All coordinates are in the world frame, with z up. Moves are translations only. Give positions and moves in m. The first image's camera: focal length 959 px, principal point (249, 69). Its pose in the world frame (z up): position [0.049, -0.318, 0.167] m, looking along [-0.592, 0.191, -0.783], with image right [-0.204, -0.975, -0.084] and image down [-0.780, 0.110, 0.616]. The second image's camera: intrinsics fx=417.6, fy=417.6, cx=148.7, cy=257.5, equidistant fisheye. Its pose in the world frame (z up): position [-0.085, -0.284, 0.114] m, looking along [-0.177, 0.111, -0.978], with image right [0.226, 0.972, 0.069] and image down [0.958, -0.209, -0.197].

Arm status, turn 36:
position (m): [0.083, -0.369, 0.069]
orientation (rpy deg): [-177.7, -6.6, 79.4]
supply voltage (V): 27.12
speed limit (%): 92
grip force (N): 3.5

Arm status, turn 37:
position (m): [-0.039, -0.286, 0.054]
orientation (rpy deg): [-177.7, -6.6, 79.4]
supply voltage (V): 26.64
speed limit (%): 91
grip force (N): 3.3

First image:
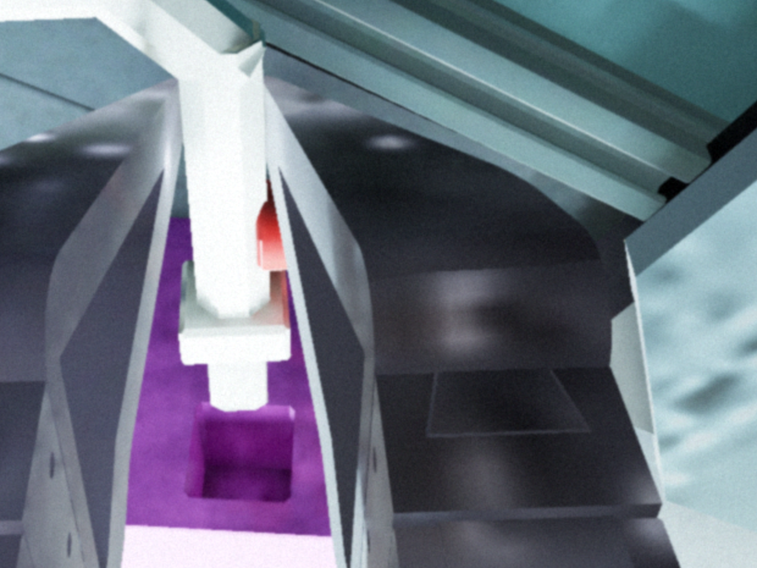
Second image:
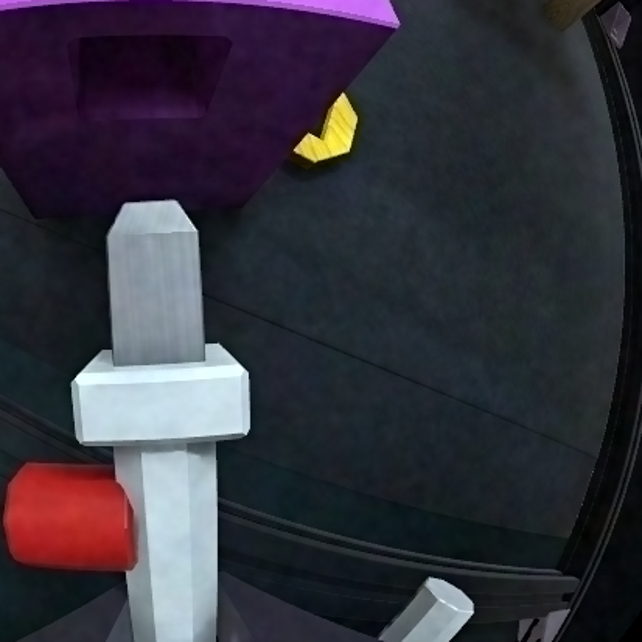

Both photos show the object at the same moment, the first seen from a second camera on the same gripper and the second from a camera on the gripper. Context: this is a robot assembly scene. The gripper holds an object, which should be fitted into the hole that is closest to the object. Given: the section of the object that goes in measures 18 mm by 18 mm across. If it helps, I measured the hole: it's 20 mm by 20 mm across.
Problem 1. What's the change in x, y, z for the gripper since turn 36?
[-0.122, 0.083, -0.015]

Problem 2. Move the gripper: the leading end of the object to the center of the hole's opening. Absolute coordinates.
[-0.057, -0.282, 0.054]

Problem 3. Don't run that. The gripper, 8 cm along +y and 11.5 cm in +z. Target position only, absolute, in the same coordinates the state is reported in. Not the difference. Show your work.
Now at [-0.039, -0.286, 0.054]
Move by [0.000, 0.080, 0.115]
x: -0.039 + 0.000 = -0.039
y: -0.286 + 0.080 = -0.206
z: 0.054 + 0.115 = 0.169
So: [-0.039, -0.206, 0.169]

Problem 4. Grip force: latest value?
3.3 N
